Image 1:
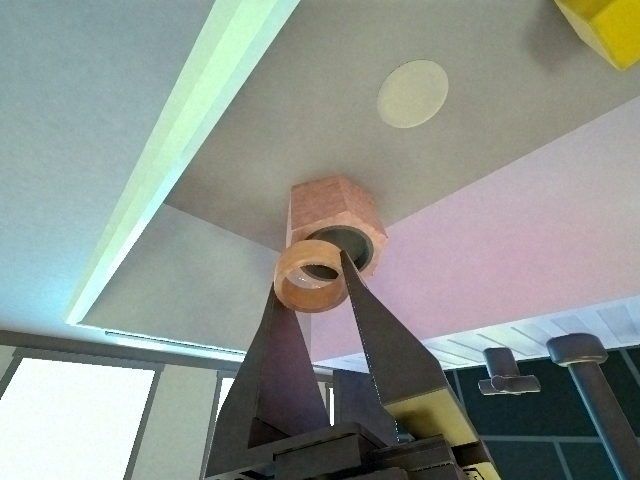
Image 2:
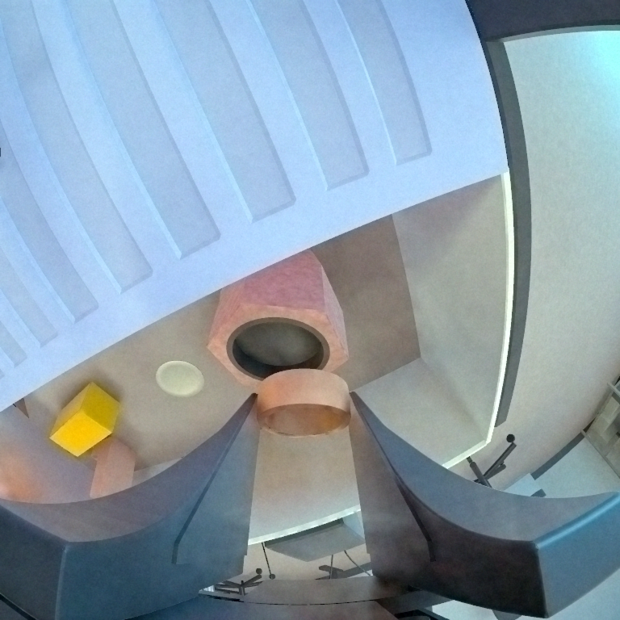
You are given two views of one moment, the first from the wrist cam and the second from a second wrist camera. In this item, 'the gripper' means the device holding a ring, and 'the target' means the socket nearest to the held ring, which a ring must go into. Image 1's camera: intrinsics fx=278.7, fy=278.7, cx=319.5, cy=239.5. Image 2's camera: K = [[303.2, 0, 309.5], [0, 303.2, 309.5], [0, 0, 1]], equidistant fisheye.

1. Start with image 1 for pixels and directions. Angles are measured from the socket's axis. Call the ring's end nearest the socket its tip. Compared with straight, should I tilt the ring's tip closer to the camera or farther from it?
Closer to the camera.

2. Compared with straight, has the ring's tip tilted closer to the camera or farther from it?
Farther from the camera.

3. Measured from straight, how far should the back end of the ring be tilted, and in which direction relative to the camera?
4°, away from the camera

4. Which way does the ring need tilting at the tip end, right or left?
Left

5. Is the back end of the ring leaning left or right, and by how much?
Left, 2°

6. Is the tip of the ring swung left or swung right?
It's swung right.

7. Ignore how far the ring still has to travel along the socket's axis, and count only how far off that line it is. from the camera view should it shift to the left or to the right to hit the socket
to the right

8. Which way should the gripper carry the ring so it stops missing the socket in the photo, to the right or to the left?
It should carry it to the right.

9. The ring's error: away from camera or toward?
Toward the camera.

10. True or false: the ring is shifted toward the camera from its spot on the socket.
True

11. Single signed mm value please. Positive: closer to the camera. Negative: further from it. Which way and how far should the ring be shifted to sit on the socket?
-6
